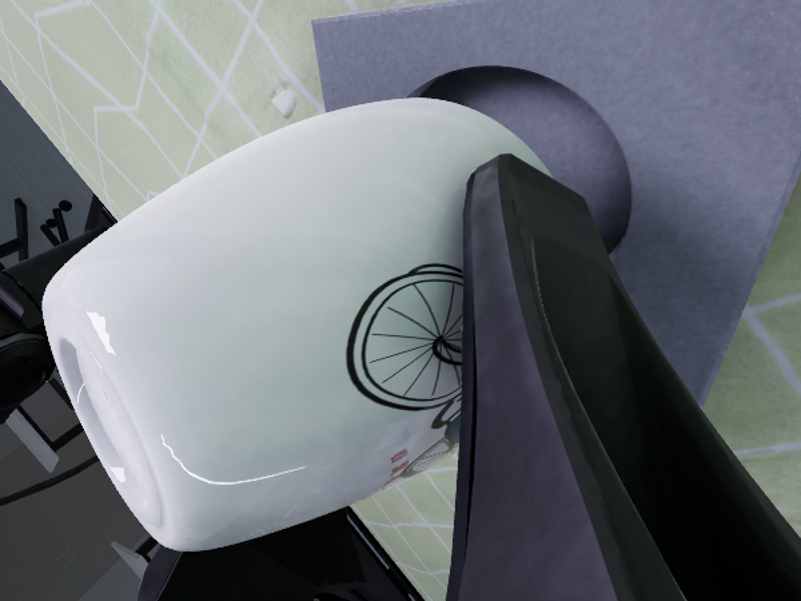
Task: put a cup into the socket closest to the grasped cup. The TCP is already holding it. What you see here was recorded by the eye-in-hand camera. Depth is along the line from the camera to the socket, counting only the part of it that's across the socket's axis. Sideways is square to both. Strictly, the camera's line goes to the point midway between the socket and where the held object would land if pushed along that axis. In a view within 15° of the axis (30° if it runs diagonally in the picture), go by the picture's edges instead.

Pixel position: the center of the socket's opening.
[481, 202]
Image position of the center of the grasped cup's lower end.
[418, 263]
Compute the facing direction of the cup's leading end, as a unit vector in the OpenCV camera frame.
[0.69, -0.34, 0.64]
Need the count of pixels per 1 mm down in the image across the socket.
3.3
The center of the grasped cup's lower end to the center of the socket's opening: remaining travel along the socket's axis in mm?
40.3 mm
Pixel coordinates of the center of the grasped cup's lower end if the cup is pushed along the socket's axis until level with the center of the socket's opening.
[483, 200]
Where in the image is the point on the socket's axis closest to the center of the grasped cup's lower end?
[416, 265]
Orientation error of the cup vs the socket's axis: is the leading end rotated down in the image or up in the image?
down
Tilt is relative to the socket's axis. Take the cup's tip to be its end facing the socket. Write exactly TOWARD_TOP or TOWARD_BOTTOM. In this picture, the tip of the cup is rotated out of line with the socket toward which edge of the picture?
TOWARD_BOTTOM
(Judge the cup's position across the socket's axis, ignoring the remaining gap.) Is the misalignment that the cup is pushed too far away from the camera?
No
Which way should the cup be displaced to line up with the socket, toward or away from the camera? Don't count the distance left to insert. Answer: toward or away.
away
